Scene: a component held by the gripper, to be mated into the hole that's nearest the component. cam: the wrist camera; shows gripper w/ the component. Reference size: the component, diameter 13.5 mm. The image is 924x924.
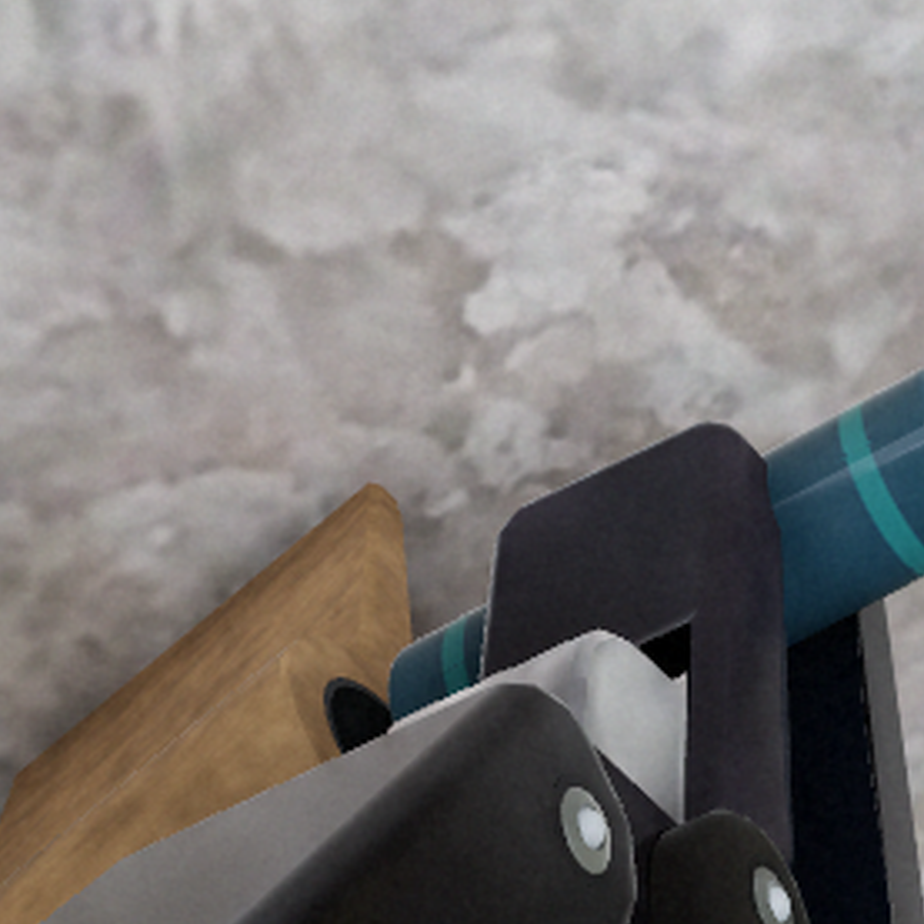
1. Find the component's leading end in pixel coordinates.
(433,731)

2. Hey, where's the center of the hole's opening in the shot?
(390,760)

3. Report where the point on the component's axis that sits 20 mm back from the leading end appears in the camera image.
(644,619)

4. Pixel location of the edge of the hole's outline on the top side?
(337,687)

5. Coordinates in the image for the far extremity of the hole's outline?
(415,740)

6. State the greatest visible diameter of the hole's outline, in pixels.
181

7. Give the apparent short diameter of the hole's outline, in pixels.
66

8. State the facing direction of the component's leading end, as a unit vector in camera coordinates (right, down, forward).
[-0.84, 0.50, 0.20]

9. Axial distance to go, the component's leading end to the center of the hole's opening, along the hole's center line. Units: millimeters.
5.1 mm

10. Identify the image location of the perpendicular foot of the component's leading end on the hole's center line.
(439,719)

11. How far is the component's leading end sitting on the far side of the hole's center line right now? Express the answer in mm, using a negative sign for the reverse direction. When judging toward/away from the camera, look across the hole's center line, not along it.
-2.8

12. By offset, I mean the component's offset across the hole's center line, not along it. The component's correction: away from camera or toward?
Away from the camera.

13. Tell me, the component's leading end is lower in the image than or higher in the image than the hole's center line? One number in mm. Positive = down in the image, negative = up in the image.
0.4

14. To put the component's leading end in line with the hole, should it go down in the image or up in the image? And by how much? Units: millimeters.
0.4 mm up

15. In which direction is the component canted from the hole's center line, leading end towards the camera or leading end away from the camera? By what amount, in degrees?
10° away
